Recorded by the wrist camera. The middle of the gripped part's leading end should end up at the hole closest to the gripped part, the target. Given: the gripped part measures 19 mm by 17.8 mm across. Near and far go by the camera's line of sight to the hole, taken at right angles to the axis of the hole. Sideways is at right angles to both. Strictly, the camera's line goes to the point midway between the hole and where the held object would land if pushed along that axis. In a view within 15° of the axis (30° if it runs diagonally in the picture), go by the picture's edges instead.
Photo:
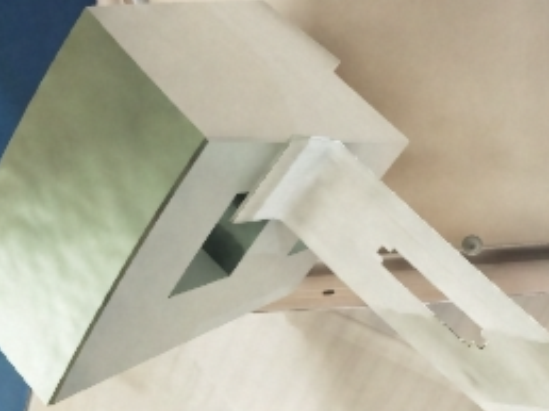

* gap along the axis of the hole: 1.2 mm
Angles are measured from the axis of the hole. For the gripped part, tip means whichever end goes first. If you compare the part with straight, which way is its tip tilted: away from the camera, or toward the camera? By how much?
Away from the camera, 3 degrees
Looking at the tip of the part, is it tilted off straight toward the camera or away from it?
Away
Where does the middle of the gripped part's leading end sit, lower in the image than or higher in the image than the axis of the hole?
higher
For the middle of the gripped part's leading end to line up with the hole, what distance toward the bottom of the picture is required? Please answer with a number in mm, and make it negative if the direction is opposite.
14.7
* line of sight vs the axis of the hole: 73°
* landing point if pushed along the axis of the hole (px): (279, 173)
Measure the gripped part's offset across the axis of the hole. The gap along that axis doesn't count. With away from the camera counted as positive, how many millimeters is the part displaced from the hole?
-6.1 mm
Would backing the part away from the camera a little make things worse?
No
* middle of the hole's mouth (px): (232, 239)
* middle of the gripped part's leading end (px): (284, 177)
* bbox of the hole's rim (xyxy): [167, 185, 294, 298]
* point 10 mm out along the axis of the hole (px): (270, 276)
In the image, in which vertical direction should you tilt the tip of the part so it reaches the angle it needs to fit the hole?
Down
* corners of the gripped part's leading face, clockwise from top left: (291, 134), (336, 138), (278, 214), (229, 220)
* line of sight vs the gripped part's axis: 70°
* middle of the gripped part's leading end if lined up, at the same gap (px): (237, 243)
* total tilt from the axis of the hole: 3°
